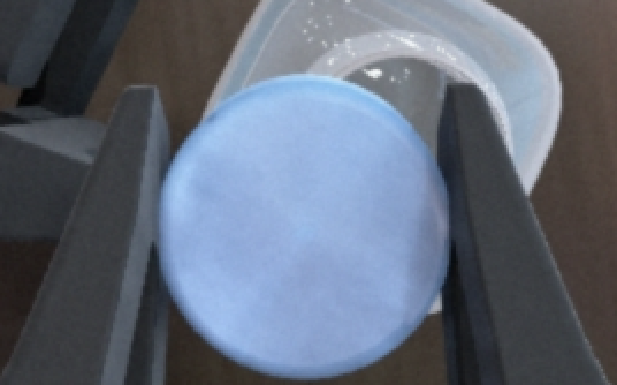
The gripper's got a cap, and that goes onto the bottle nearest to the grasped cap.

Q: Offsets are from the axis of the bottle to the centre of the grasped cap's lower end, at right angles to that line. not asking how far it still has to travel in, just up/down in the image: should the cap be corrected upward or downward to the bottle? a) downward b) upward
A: b
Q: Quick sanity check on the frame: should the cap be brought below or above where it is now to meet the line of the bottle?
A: Above
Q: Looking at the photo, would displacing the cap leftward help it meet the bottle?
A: No
